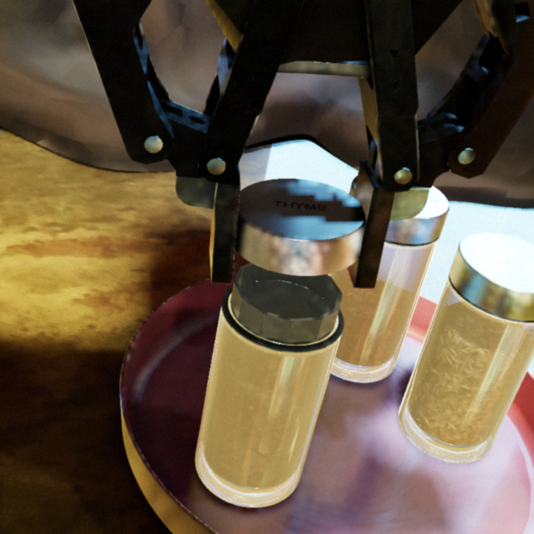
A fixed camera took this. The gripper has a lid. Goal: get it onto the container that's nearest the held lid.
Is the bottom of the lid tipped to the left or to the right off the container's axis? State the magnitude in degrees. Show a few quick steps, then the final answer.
Bottom at (295, 240)
10 mm back along its center line: (299, 213)
If it were straight, that would be at (301, 214)
The difference has a component of 2.9 px to the left
At about 3.1 px/mm, that's 2.9 / 3.1 = 0.9 mm
Its tail end leans asin(0.9 / 10) = 5° that way, so its bottom points to the right
So: 5° right

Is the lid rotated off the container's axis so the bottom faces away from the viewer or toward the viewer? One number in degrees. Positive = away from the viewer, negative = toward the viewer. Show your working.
If it were straight, the lid would be seen about 60° from end-on
It's seen about 60° from end-on
Its tail end leans 60 - 60 = 0°
So: 0

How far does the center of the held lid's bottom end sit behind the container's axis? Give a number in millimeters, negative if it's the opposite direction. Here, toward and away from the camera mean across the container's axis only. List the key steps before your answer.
Bottom at (295, 240), container at (288, 287)
Gap along the axis ≈ 17.8 mm
Pushed straight on, it lands at (285, 284)
Its miss has a component of 2.2 px away from the viewer
Scale that way ≈ 1.61 px/mm
Offset = 2.2 / 1.61 = 1.4 mm
So: 1.4

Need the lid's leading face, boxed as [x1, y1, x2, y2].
[230, 209, 361, 276]

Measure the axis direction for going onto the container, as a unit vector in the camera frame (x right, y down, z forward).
[-0.17, 0.83, 0.53]

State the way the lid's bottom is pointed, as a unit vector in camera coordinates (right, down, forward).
[-0.08, 0.85, 0.53]
